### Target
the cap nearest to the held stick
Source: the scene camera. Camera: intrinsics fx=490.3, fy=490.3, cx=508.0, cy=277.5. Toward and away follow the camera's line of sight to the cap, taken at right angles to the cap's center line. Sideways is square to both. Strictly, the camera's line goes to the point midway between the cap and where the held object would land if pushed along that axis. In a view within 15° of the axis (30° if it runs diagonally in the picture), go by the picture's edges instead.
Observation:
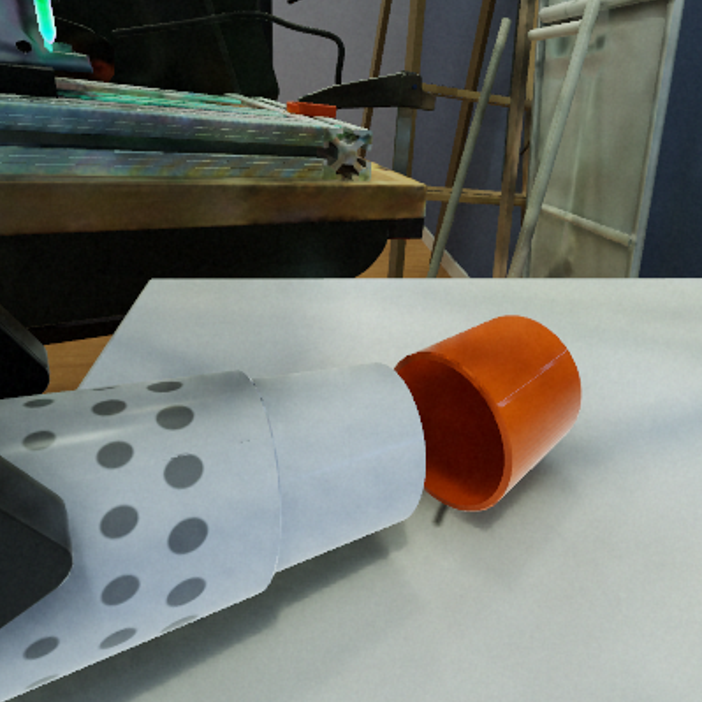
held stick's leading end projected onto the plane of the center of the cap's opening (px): (418, 417)
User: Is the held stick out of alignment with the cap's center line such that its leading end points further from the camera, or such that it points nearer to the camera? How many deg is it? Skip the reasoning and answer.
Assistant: nearer, 3°
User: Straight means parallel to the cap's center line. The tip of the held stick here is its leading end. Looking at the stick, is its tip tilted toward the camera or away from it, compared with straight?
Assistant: toward
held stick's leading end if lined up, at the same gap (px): (405, 457)
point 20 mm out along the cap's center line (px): (335, 503)
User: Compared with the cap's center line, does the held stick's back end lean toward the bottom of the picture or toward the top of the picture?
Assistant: up
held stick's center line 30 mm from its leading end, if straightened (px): (156, 574)
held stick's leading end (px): (381, 440)
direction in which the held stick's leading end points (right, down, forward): [0.72, -0.01, 0.69]
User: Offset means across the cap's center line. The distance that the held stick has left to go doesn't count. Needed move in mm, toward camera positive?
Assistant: 3.1 mm
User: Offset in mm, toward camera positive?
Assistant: -3.1 mm
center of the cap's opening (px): (441, 432)
